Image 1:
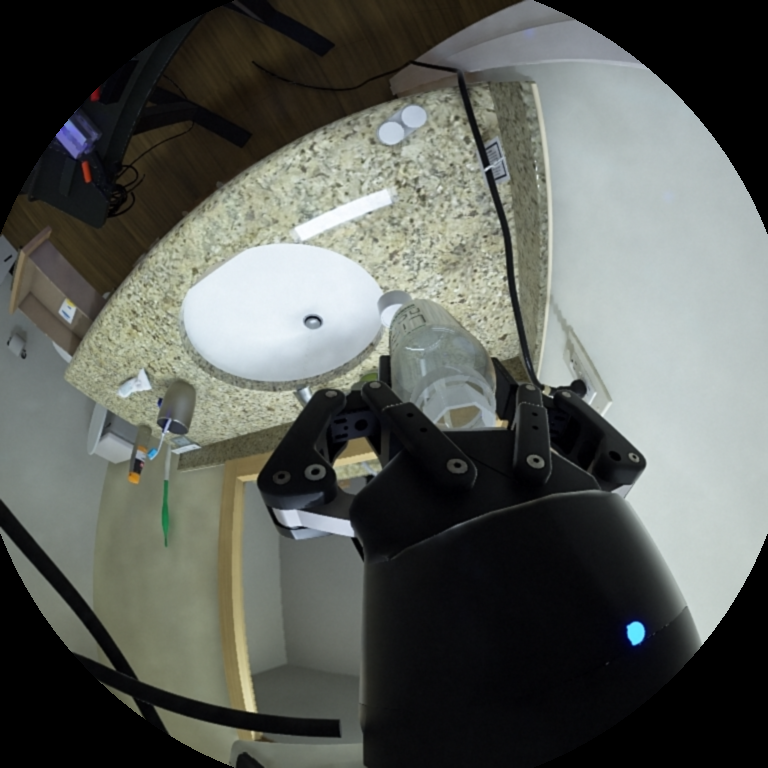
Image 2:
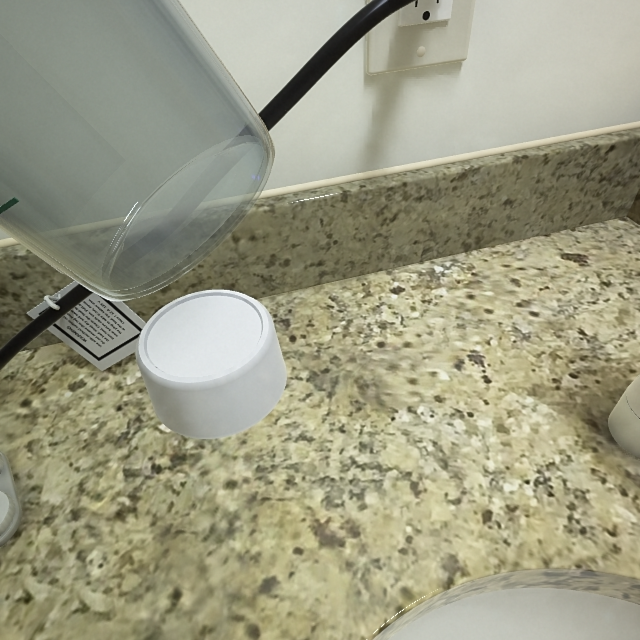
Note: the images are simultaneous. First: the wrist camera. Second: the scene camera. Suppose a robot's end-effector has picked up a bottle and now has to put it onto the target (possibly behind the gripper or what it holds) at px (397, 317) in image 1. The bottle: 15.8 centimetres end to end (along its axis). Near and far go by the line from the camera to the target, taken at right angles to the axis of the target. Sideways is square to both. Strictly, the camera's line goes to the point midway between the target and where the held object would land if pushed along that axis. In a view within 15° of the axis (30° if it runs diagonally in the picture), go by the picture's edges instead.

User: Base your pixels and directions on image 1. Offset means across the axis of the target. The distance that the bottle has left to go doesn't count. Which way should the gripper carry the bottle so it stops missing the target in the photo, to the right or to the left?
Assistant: It should carry it to the left.
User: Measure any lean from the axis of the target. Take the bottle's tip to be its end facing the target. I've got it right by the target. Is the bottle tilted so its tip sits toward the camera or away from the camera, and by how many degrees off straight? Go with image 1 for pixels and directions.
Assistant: Tip away from the camera, 29°
